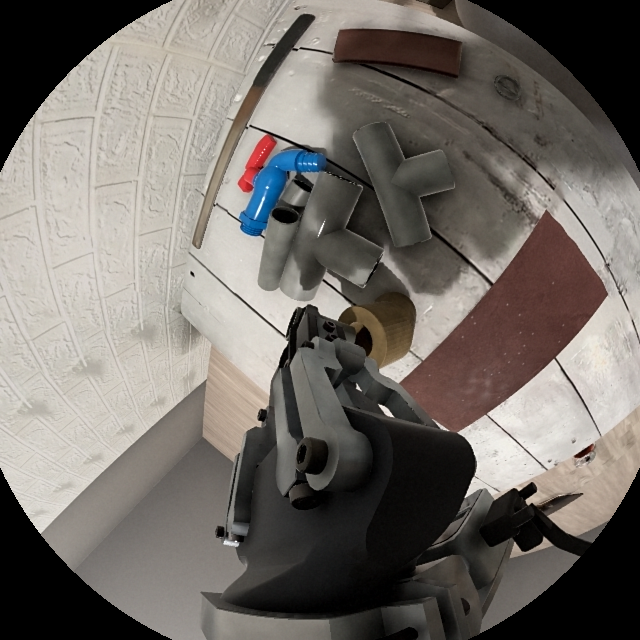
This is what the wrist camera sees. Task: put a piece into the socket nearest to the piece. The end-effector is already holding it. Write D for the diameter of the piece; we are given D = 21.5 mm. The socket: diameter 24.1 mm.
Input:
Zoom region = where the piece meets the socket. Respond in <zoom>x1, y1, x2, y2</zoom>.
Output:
<zoom>270, 280, 400, 410</zoom>
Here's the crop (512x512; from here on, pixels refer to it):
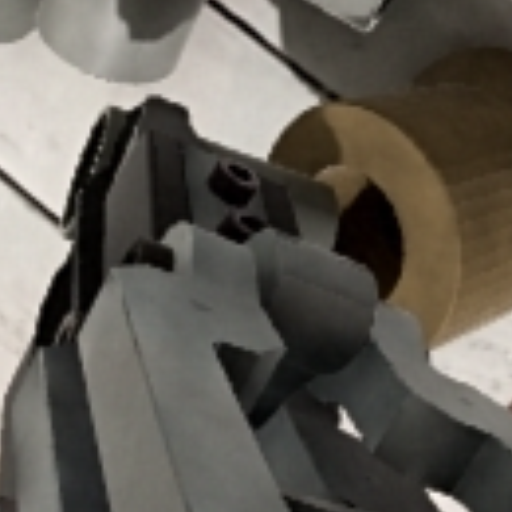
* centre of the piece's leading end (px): (307, 247)
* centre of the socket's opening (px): (347, 239)
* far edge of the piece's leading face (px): (278, 264)
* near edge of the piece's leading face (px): (338, 227)
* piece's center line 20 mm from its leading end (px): (193, 208)
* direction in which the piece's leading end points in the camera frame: [0.92, 0.33, 0.23]
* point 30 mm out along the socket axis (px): (204, 282)
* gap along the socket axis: 6.8 mm
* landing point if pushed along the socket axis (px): (336, 238)
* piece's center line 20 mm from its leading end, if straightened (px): (210, 275)

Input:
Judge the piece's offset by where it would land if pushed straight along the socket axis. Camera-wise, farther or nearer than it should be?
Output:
Farther

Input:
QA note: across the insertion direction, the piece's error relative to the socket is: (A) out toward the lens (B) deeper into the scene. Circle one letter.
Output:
B

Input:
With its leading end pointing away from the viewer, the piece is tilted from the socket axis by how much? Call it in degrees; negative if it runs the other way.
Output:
-16.5

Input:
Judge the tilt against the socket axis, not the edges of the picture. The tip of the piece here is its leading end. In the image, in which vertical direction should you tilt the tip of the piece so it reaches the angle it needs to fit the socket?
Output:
Up

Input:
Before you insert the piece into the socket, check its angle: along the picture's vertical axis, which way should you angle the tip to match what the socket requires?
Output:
Up
